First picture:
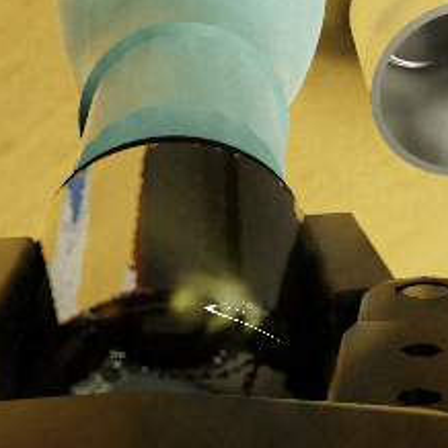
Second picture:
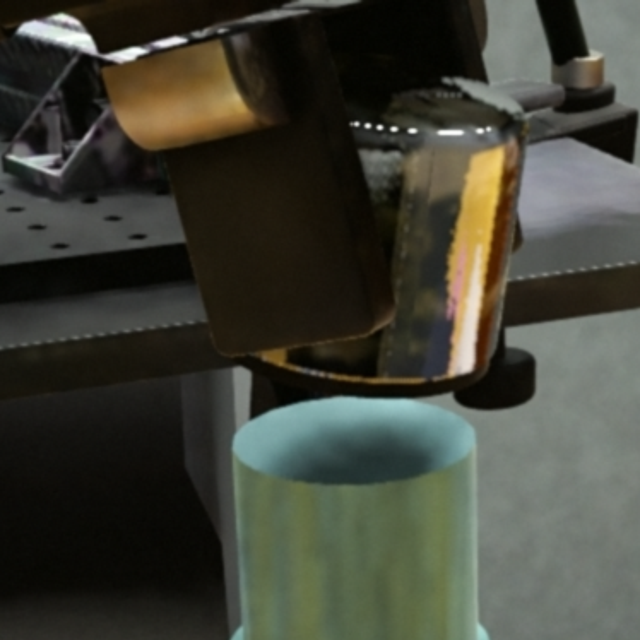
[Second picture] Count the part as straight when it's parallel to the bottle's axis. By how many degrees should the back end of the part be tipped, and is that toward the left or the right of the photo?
6.9°, toward the left.
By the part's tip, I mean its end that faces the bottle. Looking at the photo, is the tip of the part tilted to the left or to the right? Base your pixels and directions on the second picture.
To the left.
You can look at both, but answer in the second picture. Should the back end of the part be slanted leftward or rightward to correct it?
It should be slanted leftward.
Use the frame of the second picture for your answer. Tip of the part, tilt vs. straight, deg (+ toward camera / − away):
-2.9°
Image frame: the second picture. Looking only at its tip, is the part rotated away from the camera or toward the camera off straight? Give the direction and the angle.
Away from the camera, 2.9°
